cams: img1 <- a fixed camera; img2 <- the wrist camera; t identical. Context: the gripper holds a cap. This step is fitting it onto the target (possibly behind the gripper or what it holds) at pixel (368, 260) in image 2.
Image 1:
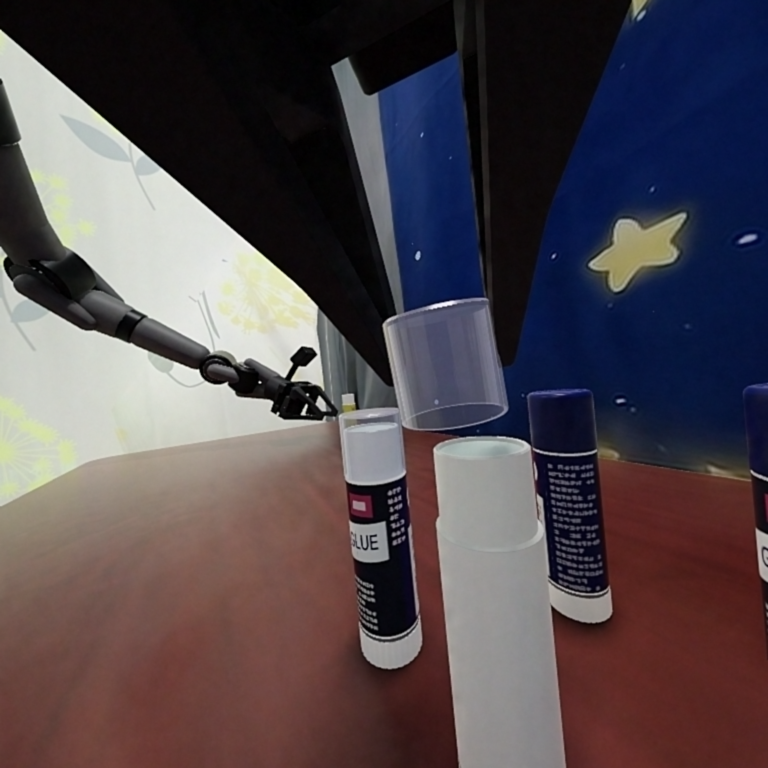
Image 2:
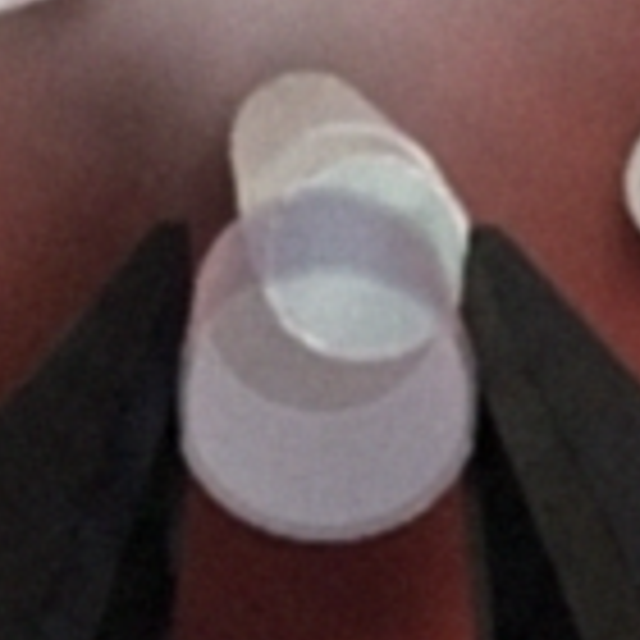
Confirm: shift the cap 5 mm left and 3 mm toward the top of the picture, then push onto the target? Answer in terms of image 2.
Not yet. That move goes the wrong way. Swing the cap's tail end 4 degrees right and 6 degrees toward the top of the picture, pivoting on its leading end. Shift the cap 5 mm right and 3 mm toward the top of the picture. Then slide it straight on.
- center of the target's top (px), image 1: (479, 445)
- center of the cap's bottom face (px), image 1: (452, 414)
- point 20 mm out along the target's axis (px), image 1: (472, 364)
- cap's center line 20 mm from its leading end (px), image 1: (438, 332)
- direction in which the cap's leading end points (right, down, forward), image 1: [0.19, 0.98, 0.08]
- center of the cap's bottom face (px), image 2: (323, 307)
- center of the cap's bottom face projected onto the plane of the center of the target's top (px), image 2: (316, 287)
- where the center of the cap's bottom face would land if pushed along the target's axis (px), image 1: (456, 448)
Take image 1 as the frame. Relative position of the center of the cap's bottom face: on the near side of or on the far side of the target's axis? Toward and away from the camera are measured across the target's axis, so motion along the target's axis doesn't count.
near side
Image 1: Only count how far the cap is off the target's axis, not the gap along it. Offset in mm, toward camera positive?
3 mm
